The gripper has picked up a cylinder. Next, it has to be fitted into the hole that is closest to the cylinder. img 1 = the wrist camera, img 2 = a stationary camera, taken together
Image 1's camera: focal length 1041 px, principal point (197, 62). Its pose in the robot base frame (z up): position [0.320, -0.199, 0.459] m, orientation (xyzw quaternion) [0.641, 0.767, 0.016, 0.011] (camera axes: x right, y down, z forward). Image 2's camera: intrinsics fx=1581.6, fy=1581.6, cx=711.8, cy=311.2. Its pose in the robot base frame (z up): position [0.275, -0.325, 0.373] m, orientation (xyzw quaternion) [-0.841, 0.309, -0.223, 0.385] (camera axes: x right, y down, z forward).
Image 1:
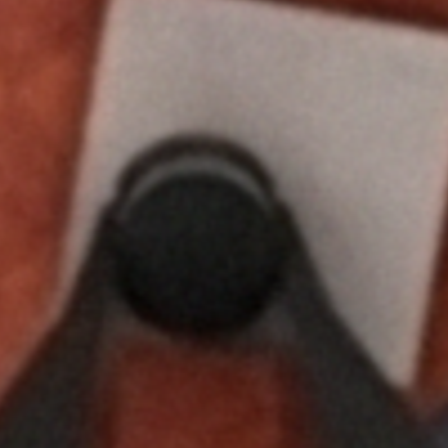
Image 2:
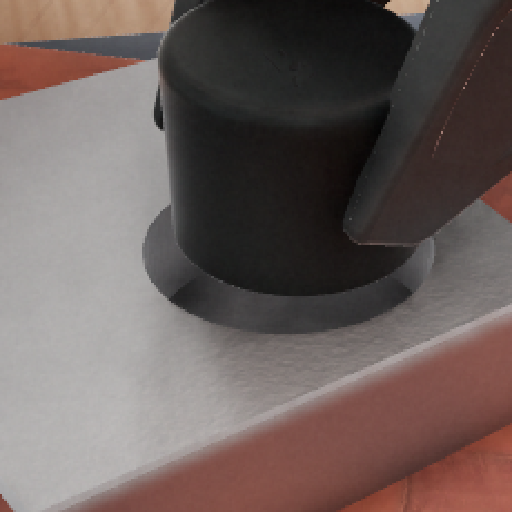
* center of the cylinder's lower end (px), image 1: (196, 231)
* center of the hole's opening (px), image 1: (194, 219)
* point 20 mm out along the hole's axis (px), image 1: (195, 241)
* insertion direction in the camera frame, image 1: [0.00, -0.04, 1.00]
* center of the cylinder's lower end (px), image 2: (301, 224)
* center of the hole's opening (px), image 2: (291, 245)
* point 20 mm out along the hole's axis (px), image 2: (287, 99)
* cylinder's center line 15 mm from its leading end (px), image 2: (298, 115)
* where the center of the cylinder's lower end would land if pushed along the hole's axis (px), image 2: (301, 237)
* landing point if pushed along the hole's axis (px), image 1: (196, 229)
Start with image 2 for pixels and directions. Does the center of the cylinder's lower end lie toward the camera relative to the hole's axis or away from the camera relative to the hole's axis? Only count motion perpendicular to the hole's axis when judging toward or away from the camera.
away
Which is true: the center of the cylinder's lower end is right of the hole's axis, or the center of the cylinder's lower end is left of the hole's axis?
right
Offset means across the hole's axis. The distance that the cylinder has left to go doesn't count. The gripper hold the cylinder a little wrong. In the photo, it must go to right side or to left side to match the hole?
Left side
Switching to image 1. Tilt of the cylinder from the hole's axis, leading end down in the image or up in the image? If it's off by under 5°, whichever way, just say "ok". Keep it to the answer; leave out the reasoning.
ok
